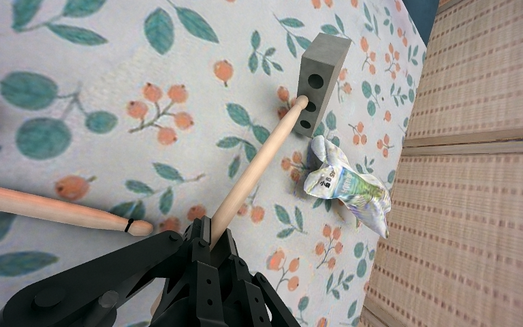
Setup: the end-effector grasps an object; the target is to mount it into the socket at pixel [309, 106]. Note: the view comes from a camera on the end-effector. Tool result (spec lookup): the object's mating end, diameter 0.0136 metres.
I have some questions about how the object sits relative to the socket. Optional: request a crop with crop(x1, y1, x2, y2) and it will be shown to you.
crop(250, 60, 350, 160)
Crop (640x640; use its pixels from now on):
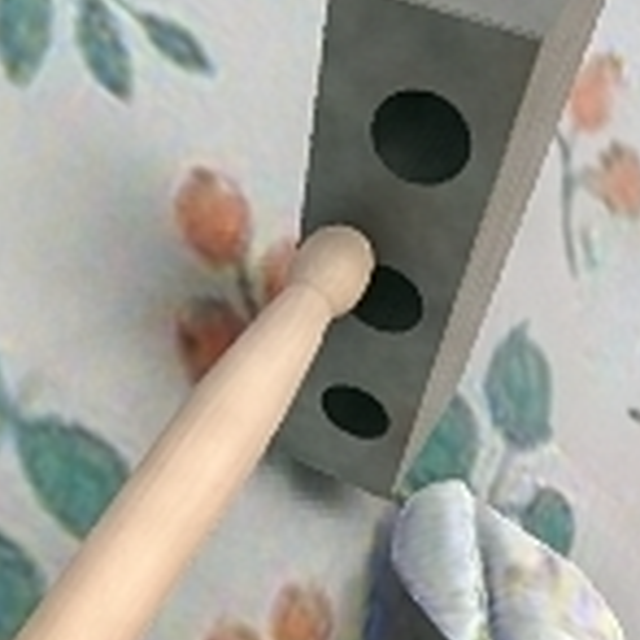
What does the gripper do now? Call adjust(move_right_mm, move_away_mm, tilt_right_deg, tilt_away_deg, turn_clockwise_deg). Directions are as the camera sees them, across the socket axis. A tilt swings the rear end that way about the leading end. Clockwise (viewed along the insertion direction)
adjust(10.4, 8.8, 0, -2, 0)
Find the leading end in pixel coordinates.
x=352, y=238
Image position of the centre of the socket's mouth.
x=381, y=299
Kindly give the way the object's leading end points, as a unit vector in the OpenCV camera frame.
[0.55, -0.81, 0.23]
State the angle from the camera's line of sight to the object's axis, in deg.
50°
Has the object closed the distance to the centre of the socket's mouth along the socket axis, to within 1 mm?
yes
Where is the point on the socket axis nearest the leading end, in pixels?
x=381, y=300
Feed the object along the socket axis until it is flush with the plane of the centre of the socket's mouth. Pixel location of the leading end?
x=353, y=237
